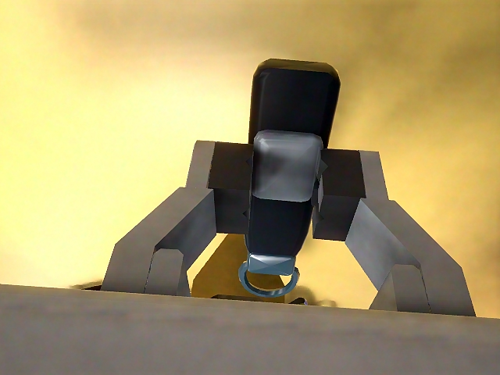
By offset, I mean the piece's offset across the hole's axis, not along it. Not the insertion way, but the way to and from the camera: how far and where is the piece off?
1.3 mm too far from the camera
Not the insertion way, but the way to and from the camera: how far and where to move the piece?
1.3 mm closer to the camera
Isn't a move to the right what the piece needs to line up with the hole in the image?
No
